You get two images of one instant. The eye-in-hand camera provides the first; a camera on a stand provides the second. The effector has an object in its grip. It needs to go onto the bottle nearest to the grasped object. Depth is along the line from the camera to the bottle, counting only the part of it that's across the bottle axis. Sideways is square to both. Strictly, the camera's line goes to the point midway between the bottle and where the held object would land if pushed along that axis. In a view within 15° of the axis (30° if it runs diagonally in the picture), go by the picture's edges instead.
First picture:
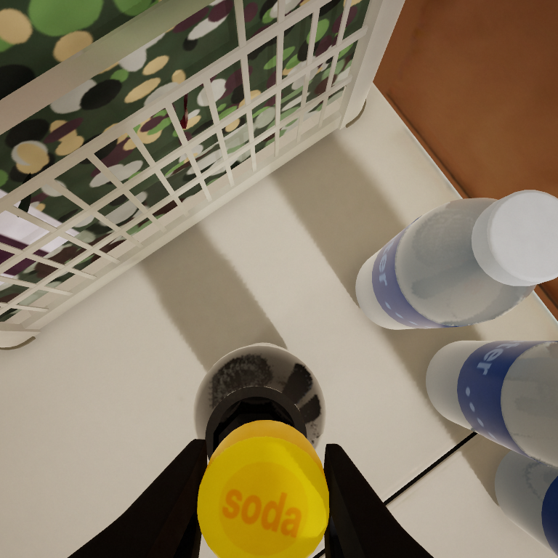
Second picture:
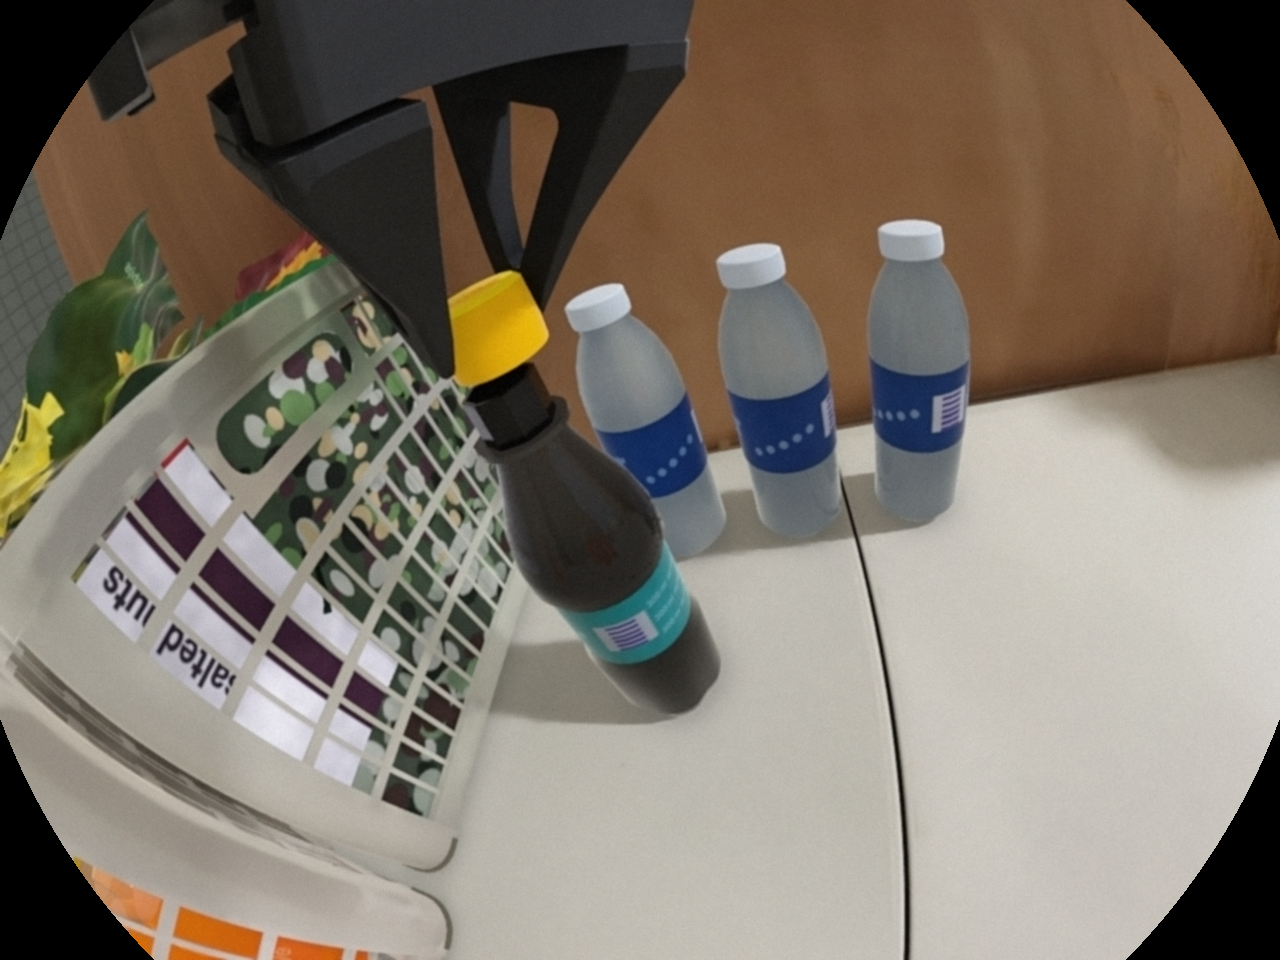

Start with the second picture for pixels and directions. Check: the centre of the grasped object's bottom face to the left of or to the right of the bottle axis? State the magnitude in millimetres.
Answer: 5 mm right

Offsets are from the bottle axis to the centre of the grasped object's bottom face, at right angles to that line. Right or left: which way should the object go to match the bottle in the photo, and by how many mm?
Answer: Left, 5 mm

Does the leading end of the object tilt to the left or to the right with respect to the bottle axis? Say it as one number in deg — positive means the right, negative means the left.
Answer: +0.4

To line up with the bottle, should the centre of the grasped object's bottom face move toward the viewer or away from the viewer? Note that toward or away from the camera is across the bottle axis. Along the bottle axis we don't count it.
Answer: away

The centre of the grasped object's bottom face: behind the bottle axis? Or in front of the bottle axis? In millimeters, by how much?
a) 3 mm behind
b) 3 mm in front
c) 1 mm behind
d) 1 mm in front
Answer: b
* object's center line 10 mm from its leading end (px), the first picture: (264, 492)
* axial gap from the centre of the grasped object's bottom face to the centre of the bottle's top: 7 mm
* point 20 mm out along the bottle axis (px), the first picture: (251, 473)

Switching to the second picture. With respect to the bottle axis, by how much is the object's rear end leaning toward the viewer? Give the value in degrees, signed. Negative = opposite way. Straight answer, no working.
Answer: +1.1
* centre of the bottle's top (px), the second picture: (497, 383)
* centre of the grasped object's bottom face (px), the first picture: (265, 477)
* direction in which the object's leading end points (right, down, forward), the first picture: [-0.01, 0.11, 0.99]
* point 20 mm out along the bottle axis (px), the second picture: (463, 321)
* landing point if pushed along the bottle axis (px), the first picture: (265, 469)
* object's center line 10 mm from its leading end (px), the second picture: (484, 324)
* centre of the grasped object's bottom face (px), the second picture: (501, 356)
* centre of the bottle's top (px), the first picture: (254, 450)
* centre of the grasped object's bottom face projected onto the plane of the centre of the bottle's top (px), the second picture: (513, 378)

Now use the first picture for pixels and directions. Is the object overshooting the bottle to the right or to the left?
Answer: right

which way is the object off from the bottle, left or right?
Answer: right
